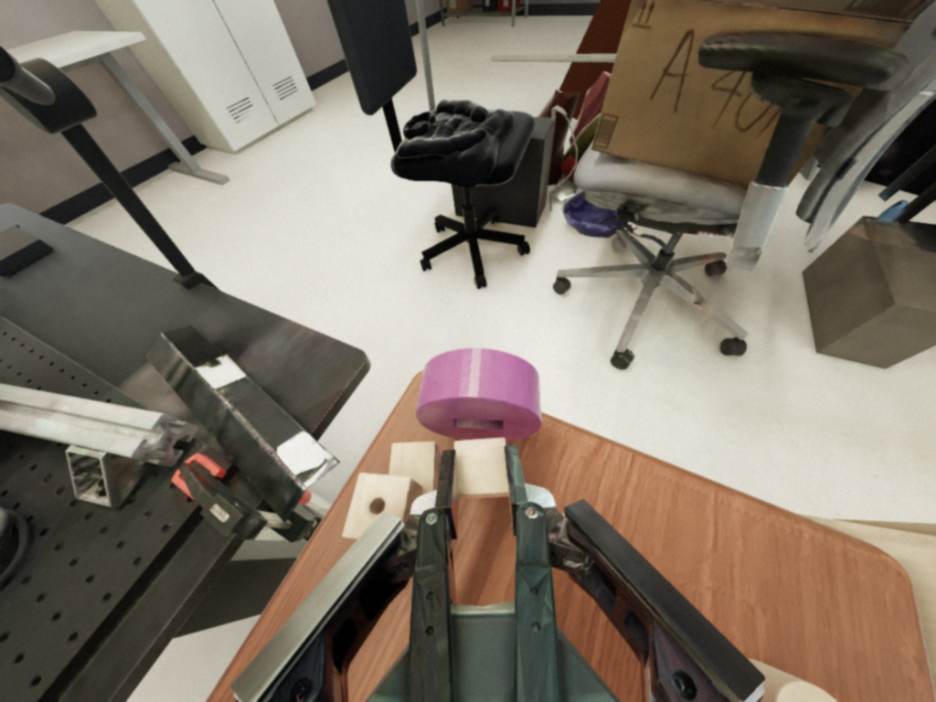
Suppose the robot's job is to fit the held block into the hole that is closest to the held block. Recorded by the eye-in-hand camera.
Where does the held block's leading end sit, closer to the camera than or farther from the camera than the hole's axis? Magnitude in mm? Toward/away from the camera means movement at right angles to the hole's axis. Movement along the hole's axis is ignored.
closer, 2.2 mm
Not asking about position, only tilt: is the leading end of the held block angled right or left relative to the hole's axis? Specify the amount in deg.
left, 7°
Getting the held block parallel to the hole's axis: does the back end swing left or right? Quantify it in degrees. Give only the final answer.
left, 7°
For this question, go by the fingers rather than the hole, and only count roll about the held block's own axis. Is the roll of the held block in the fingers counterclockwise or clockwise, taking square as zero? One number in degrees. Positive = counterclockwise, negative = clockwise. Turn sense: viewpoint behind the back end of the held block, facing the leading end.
0
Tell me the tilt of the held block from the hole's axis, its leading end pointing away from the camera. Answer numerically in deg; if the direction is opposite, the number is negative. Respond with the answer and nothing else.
1
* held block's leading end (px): (480, 442)
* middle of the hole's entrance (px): (477, 423)
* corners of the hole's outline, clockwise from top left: (450, 418), (503, 420), (502, 429), (454, 427)
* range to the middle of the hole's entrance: 19.4 cm
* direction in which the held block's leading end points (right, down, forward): [-0.04, -0.83, 0.55]
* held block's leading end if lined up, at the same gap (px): (476, 443)
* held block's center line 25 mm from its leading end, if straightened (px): (477, 487)
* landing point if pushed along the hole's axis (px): (481, 423)
